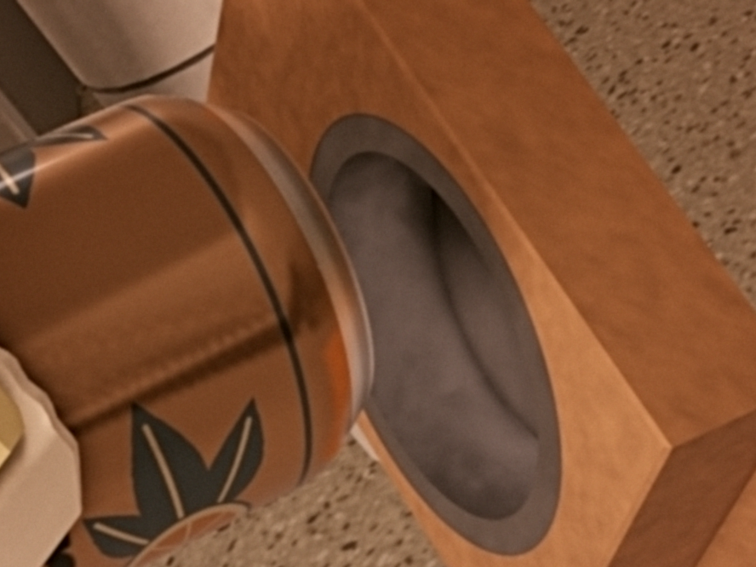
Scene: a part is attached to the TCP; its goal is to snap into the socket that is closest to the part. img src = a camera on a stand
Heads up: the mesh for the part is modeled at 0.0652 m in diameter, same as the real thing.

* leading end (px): (283, 262)
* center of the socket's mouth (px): (426, 337)
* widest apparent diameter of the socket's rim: 393 px
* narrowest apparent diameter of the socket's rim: 159 px
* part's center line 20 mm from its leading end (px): (172, 313)
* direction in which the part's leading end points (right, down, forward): [0.83, -0.40, 0.39]
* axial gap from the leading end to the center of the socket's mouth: 27.7 mm
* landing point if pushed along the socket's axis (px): (432, 204)

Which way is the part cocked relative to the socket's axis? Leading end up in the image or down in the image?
up

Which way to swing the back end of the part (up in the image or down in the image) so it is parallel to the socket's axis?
up

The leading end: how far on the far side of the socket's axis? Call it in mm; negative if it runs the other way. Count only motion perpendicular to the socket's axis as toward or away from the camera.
-22.3
